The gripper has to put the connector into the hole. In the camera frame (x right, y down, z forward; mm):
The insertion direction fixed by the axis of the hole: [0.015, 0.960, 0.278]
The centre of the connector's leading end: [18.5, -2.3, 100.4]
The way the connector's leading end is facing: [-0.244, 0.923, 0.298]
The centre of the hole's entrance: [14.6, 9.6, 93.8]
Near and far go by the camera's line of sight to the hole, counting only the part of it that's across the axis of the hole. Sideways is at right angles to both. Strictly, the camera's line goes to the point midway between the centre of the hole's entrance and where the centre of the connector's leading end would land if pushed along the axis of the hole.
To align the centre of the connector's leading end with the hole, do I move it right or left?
Left
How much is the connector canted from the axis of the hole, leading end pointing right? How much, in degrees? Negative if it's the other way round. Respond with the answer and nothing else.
-15
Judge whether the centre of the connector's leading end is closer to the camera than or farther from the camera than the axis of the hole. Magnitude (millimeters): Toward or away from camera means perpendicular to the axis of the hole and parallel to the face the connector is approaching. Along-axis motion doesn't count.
Farther, 10.1 mm
